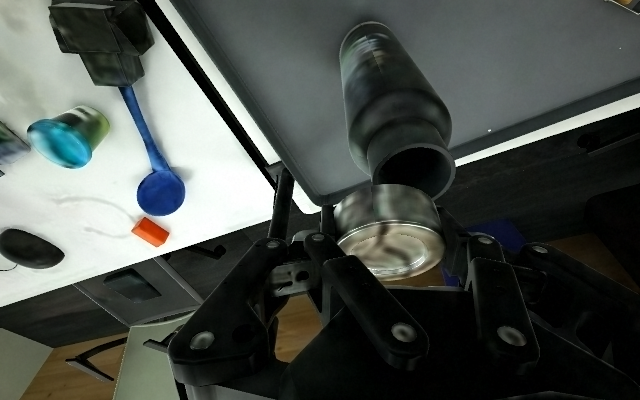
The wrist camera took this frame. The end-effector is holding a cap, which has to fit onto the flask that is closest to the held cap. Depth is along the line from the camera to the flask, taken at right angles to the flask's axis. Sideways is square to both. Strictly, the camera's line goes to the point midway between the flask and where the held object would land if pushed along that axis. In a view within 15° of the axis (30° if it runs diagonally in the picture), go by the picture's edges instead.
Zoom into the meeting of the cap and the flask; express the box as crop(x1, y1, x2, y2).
crop(260, 70, 510, 320)
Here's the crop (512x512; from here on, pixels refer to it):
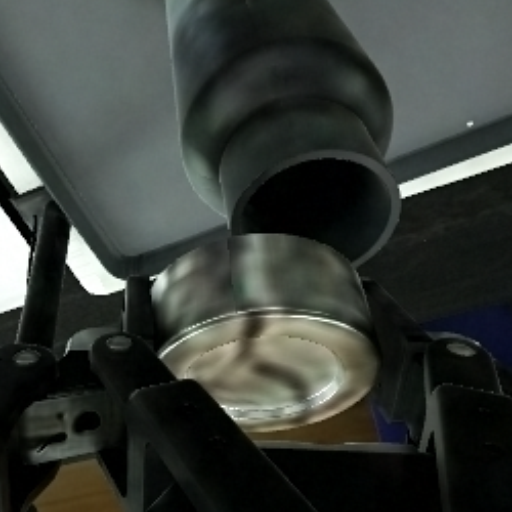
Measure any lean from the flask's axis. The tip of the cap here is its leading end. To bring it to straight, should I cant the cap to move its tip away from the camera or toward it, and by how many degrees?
Tip away from the camera, 6°
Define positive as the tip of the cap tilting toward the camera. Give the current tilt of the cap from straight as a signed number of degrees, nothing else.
6
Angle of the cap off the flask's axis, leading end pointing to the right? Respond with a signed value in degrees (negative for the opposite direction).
3
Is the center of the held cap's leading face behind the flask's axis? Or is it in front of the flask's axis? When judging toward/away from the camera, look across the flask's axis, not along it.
Behind
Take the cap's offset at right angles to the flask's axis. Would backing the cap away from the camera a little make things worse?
Yes
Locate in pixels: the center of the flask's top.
x=313, y=222
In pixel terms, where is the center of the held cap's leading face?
x=251, y=305
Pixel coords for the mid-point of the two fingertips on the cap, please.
x=243, y=302
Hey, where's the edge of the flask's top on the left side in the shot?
x=231, y=245
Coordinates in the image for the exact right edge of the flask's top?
x=402, y=197
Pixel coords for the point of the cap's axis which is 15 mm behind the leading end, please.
x=258, y=352
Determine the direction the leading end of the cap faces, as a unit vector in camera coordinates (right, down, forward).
[0.03, -0.75, 0.66]
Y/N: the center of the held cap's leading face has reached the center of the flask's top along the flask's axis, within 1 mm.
No
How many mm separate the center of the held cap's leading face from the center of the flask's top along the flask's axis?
24.3 mm
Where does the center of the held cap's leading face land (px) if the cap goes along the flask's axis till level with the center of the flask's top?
x=239, y=247
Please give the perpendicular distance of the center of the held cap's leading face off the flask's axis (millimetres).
22.4 mm
